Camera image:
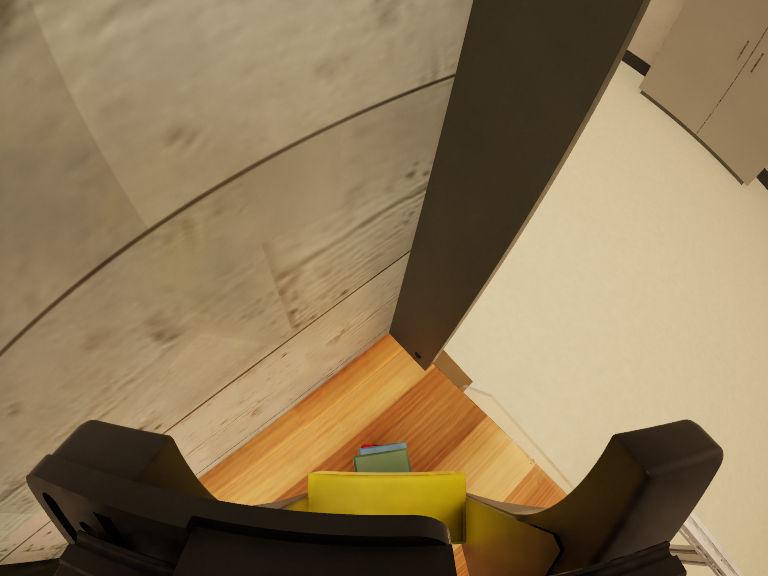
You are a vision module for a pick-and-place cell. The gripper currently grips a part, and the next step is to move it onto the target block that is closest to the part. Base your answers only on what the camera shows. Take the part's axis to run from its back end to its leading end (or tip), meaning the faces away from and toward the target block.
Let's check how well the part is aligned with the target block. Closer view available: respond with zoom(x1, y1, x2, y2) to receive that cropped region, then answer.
zoom(240, 356, 460, 576)
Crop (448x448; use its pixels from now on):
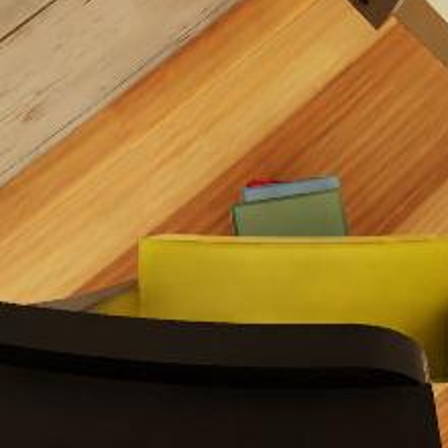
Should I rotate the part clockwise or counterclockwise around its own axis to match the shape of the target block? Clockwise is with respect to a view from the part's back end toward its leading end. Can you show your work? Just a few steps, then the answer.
Across its leading end, its midline runs from (160, 295) to (434, 295)
Matched to the target block, that would run from (161, 317) to (432, 273)
So it's rolled about 10° clockwise
=> counterclockwise
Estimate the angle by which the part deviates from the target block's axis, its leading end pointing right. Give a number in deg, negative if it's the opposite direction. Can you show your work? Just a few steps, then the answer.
Leading end at (297, 299)
20 mm back along its center line: (299, 311)
If it were straight, that would be at (307, 308)
The difference has a component of 8.0 px left
At about 5.19 px/mm, that's 8.0 / 5.19 = 1.5 mm
Its back end leans asin(1.5 / 20) = 4° that way, so its leading end points right
=> 4
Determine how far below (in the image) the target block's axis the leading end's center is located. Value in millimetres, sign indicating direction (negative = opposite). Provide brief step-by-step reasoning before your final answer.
Leading end at (297, 299), target block at (295, 249)
Gap along the axis ≈ 27.7 mm
Pushed straight on, it lands at (287, 290)
Its miss has a component of 41.2 px toward the bottom of the picture
Scale that way ≈ 3.77 px/mm
Offset = 41.2 / 3.77 = 10.9 mm
=> 10.9
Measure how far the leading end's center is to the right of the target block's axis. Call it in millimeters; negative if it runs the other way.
-1.9
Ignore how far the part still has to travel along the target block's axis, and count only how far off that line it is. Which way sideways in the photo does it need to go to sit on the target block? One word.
right
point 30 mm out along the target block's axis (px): (307, 252)
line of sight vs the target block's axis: 5°
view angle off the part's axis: 7°
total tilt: 5°
